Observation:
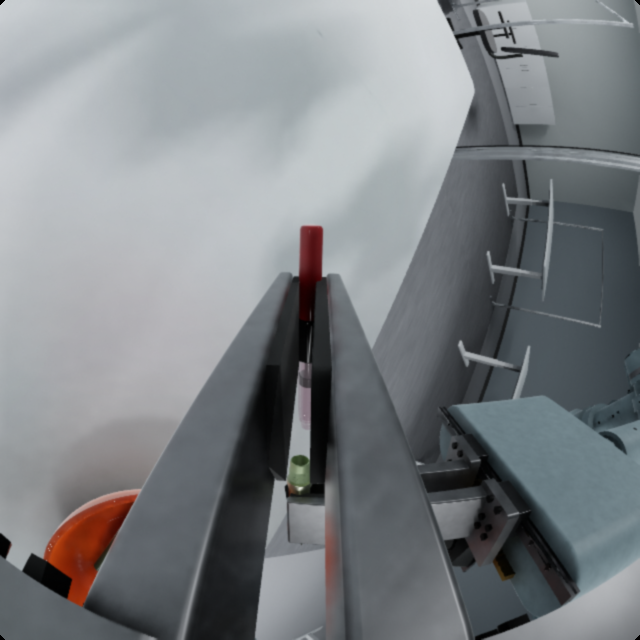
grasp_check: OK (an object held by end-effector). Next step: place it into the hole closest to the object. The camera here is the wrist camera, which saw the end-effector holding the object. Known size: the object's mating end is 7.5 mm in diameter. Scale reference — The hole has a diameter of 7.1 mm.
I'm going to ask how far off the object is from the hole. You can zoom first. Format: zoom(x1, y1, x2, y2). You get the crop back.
zoom(210, 320, 410, 520)
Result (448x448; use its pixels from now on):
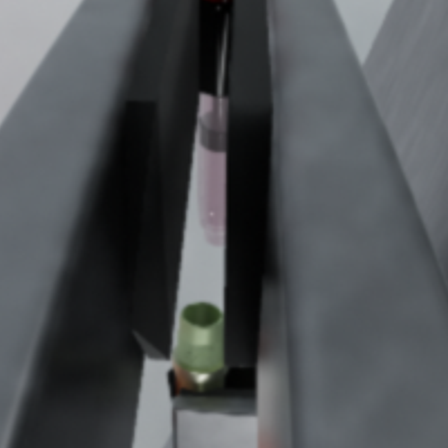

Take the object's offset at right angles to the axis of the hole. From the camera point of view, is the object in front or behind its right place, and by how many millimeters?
In front, 4 mm

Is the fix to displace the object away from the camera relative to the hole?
Yes

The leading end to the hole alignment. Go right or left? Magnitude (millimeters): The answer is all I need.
Left, 3 mm

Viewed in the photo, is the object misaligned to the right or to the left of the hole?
Right

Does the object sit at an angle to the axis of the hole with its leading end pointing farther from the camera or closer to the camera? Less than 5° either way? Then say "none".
Farther
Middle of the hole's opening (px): x=201, y=314
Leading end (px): x=219, y=235
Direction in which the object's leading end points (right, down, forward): [-0.03, 0.92, 0.40]
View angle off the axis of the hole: 52°
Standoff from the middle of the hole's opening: 21 mm
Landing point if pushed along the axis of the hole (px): x=215, y=329
